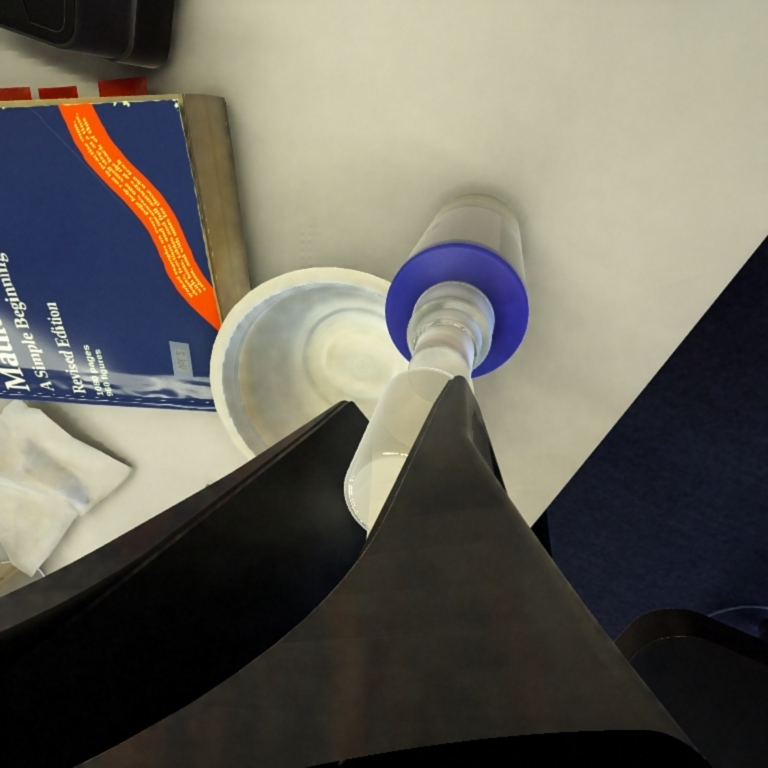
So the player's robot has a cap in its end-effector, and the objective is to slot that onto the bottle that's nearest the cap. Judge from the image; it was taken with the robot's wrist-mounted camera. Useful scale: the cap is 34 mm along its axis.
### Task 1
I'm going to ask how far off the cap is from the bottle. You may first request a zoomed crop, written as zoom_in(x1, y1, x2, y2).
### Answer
zoom_in(330, 320, 530, 520)
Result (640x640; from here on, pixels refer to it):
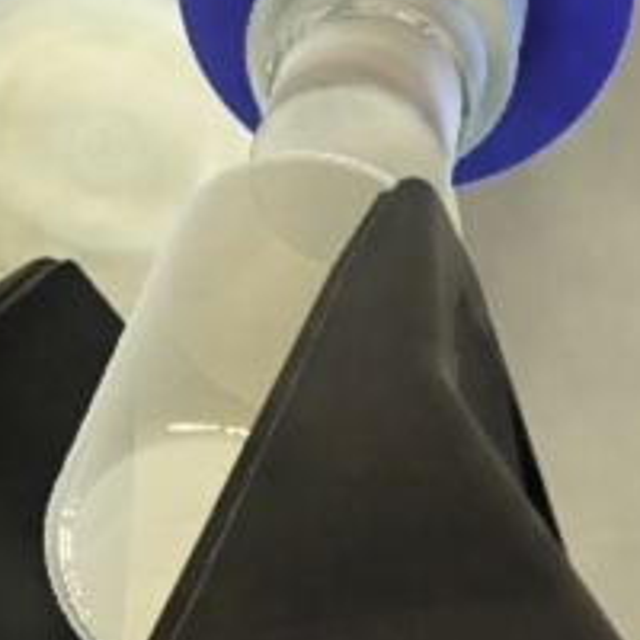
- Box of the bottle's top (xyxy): [245, 85, 448, 271]

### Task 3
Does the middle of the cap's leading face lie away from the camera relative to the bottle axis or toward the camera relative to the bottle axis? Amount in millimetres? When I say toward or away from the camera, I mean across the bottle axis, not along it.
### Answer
Toward, 1.9 mm

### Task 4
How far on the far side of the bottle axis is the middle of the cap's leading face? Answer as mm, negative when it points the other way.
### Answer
-1.9

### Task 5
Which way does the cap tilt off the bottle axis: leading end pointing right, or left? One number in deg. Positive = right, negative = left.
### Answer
1
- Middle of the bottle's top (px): (346, 180)
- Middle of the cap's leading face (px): (309, 289)
